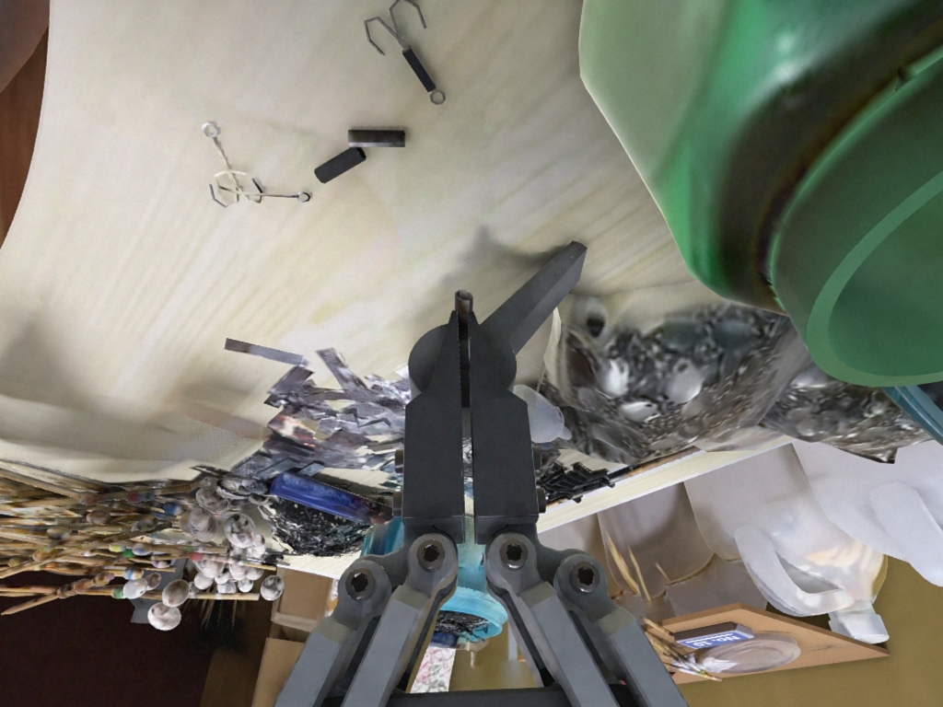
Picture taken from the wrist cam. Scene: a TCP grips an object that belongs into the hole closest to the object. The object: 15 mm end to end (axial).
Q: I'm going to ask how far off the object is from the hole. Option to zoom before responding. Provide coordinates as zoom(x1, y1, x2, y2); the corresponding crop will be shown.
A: zoom(410, 240, 540, 370)
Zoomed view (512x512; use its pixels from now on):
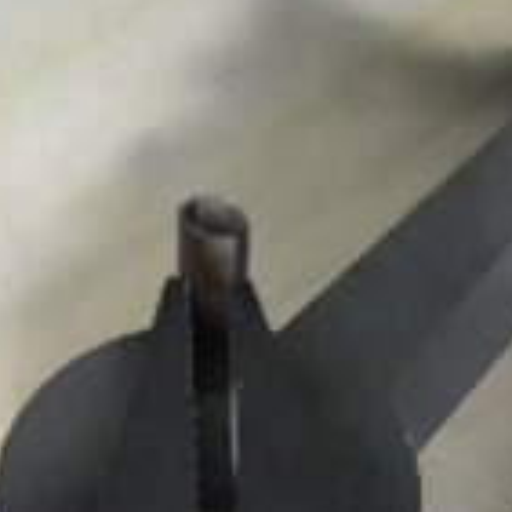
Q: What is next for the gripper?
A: Tilt the object's back end 5.5° toward the viewer, pivoting on its leading end. Move the object 3.5 mm toward the viewer. Then push it straight in.
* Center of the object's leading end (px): (209, 372)
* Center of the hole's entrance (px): (207, 480)
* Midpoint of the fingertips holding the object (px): (207, 265)
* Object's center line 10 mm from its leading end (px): (212, 269)
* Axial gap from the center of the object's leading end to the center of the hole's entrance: 8.4 mm
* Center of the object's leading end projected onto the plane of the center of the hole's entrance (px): (208, 443)
